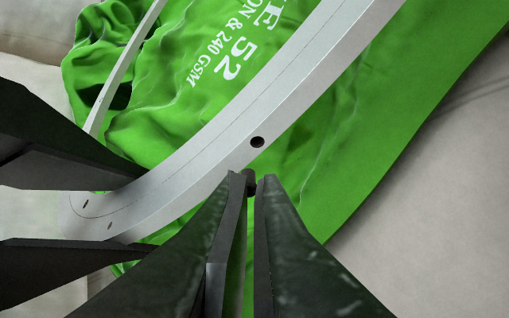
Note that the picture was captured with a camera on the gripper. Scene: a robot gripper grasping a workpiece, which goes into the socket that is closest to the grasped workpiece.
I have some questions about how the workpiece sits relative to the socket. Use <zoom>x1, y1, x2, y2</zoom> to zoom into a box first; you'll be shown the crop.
<zoom>180, 100, 280, 200</zoom>
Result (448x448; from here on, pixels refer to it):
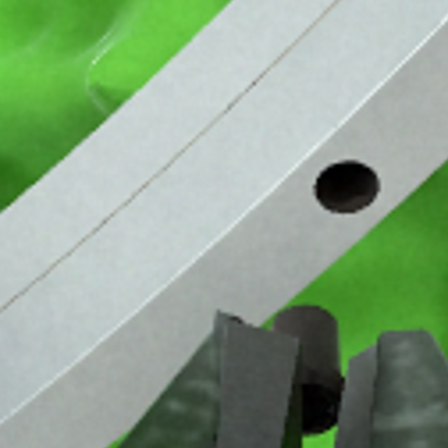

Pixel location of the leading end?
[304, 330]

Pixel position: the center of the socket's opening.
[346, 187]

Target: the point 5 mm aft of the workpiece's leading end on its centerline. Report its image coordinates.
[306, 386]

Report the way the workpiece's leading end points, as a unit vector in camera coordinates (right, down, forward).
[-0.03, -0.62, 0.78]

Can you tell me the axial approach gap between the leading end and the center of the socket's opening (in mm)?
16.7 mm

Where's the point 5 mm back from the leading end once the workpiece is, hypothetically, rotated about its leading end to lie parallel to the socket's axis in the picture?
[311, 386]

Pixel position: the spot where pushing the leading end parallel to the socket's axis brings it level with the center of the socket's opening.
[286, 168]

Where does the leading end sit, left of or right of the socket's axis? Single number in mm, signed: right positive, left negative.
-3.9

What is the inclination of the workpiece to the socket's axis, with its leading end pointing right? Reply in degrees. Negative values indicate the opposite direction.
3

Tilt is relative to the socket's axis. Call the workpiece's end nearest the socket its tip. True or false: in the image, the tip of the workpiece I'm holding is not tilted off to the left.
True

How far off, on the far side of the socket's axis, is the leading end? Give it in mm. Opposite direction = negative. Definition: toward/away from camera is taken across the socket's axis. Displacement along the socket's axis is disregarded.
-2.2
